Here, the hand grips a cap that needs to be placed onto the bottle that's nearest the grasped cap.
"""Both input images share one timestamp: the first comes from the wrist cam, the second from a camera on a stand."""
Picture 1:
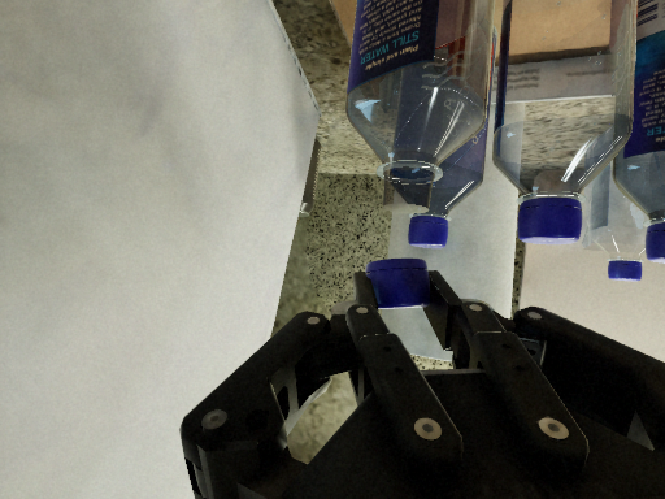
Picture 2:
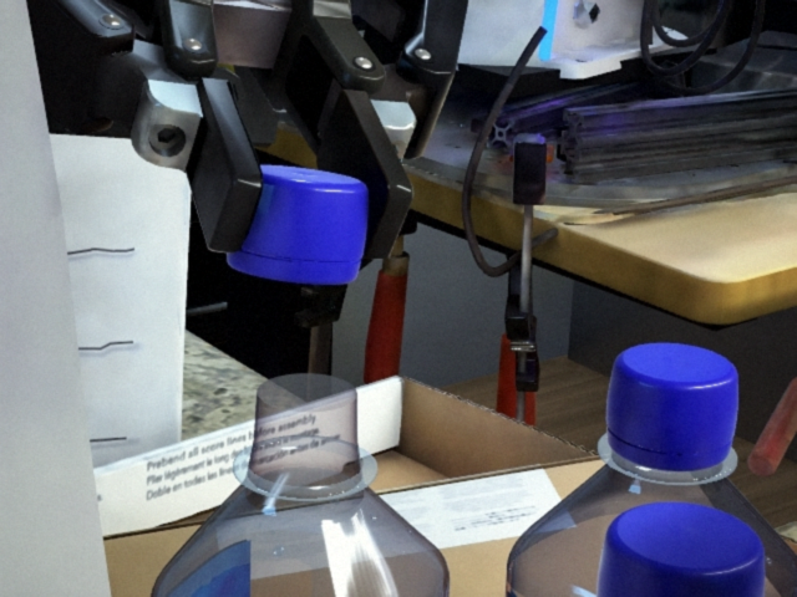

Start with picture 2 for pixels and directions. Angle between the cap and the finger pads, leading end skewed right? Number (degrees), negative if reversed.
-1

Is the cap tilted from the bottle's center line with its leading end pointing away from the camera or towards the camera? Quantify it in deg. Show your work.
If it were straight, the cap would be seen about 72° from end-on
It's seen about 80° from end-on
Its back end leans 80 - 72 = 8° away from the camera, so its leading end points towards the camera
=> 8° towards

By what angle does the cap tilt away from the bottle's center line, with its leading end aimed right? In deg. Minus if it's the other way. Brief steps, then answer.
Leading end at (291, 271)
20 mm back along its center line: (303, 182)
If it were straight, that would be at (293, 184)
The difference has a component of 9.5 px right
At about 4.58 px/mm, that's 9.5 / 4.58 = 2.1 mm
Its back end leans asin(2.1 / 20) = 6° that way, so its leading end points left
=> -6

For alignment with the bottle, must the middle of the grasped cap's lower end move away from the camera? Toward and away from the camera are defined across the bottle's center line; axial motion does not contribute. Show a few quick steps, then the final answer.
Picture 2: leading end at (291, 271), bottle at (307, 391)
Picture 1: leading end at (395, 262), bottle at (405, 209)
Let g be the gap along the axis, d the offset away from picture 2's camera, and s the offset to the right in picture 2
s ≈ -4.0 mm
In picture 2 it looks 26.6 mm out along the axis: 0.92 g + 0.38 d = 26.6
In picture 1 it looks 26.4 mm out along the axis: 0.97 g - 0.19 d + 0.12 s = 26.4
Solving: g = 28.1 mm, d = 2.0 mm
=> No
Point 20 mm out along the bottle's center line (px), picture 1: (401, 248)
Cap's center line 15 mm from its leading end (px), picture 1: (397, 293)
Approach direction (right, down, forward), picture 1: [0.11, -0.99, 0.09]
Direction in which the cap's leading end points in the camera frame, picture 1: [-0.04, -0.98, 0.19]
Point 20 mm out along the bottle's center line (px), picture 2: (309, 308)
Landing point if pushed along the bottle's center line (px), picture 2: (289, 388)
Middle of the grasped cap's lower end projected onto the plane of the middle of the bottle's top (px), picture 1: (400, 207)

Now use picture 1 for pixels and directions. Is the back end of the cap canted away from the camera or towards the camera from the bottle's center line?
Towards

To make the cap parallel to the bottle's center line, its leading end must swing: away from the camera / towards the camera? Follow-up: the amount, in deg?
5° towards

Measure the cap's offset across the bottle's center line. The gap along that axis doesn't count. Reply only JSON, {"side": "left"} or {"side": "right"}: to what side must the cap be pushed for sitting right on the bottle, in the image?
{"side": "right"}

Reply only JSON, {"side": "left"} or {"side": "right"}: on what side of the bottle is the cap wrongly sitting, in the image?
{"side": "left"}

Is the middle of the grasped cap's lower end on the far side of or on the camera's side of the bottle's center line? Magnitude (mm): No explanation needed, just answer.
3.7 mm to the camera's side

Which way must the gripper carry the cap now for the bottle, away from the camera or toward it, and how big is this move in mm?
Away from the camera, 3.7 mm.

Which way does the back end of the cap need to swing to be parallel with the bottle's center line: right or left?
Left

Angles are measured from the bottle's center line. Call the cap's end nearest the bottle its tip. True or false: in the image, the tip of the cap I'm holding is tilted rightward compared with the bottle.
False
